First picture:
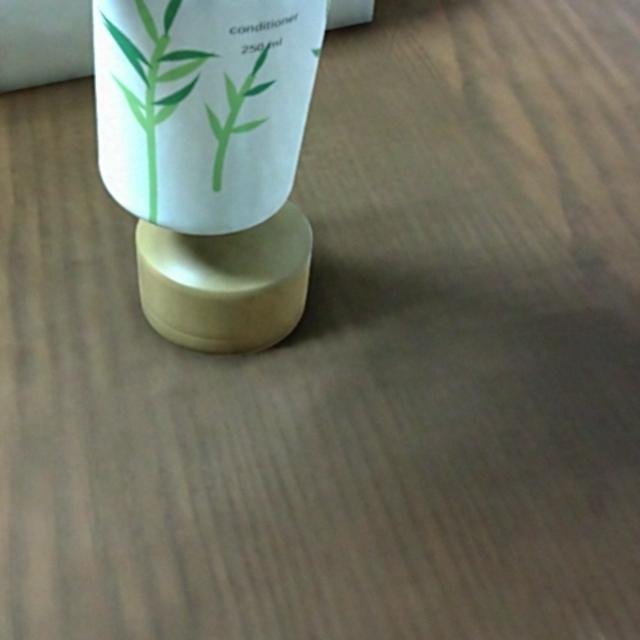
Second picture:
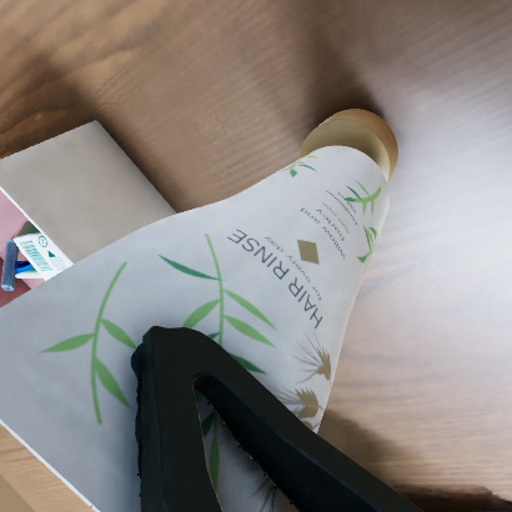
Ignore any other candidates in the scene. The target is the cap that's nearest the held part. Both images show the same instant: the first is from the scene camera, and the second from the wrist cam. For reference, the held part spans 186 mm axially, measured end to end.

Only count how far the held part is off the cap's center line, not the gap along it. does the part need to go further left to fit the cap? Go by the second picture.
yes
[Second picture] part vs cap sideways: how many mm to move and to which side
5 mm, left
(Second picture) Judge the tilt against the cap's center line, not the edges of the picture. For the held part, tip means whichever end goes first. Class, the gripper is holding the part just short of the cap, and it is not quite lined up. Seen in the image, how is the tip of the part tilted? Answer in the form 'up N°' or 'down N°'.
down 5.8°
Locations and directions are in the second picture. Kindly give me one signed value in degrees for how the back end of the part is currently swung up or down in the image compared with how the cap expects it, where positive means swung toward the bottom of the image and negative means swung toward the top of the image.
-5.8°
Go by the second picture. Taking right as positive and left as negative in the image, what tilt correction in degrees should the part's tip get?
2.7°
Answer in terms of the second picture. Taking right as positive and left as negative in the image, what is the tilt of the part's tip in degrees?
-2.7°
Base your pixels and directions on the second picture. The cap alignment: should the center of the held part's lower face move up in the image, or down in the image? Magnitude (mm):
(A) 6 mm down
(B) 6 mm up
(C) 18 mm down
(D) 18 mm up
B
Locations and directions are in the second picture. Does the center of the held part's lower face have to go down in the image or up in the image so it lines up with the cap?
Up
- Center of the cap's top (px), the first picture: (224, 232)
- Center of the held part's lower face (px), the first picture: (197, 171)
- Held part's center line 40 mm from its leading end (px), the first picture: (210, 38)
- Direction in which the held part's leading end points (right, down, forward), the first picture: [-0.15, 0.66, 0.73]
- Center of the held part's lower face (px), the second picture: (337, 197)
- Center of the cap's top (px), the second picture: (342, 168)
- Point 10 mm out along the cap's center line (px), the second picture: (336, 175)
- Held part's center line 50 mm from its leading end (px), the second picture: (308, 234)
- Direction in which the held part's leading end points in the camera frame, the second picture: [0.35, -0.45, 0.82]
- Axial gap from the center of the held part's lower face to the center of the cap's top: 22 mm
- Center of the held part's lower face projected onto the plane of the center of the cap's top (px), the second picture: (350, 181)
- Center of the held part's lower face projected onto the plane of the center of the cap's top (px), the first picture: (197, 236)
